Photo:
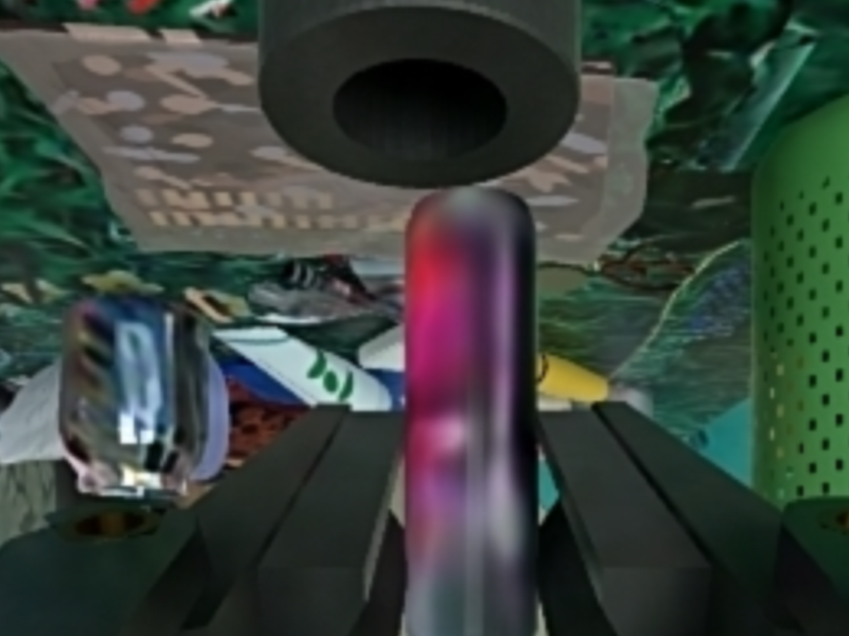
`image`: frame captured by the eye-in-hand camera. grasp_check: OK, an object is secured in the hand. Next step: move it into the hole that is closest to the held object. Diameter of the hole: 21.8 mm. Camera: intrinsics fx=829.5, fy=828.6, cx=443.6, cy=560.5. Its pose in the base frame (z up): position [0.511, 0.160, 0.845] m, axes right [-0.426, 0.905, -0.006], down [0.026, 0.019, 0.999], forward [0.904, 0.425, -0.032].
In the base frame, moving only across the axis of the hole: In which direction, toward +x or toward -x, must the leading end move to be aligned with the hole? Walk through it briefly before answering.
Move to the right ≈ -6.6 mm, along [-0.43, 0.90, 0.00]
Move further from the camera ≈ -9.4 mm, along [0.90, 0.43, 0.00]
x: -6.6 × -0.43 + -9.4 × 0.9 = -5.6 mm
=> -x

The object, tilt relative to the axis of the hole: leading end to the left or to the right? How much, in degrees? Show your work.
Leading end at (470,214)
50 mm back along its center line: (471,582)
If it were straight, that would be at (468,582)
The difference has a component of 2.7 px to the right
At about 7.48 px/mm, that's 2.7 / 7.48 = 0.4 mm
Its rear end leans asin(0.4 / 50) = 0° that way
=> 0°

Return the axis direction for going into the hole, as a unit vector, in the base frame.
[0.00, 0.00, -1.00]

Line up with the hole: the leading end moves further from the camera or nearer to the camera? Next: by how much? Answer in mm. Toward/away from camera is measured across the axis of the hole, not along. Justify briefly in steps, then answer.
Leading end at (470,214), hole at (420,114)
Gap along the axis ≈ 8.3 mm
Pushed straight in, it lands at (470,154)
Its miss has a component of 39.3 px further from the camera
Scale that way ≈ 4.18 px/mm
Offset = 39.3 / 4.18 = 9.4 mm
=> Nearer, 9.4 mm

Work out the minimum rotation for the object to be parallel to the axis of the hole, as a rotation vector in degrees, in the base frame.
[0, 0, 0]
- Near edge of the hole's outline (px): (417,58)
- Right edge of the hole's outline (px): (507,115)
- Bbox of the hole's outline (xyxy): [332, 58, 508, 159]
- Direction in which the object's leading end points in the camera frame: [0.00, -1.00, 0.04]
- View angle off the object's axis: 65°
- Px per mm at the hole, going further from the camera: 4.6
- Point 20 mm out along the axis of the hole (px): (419,272)
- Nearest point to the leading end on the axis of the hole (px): (419,180)
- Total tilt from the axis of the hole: 1°
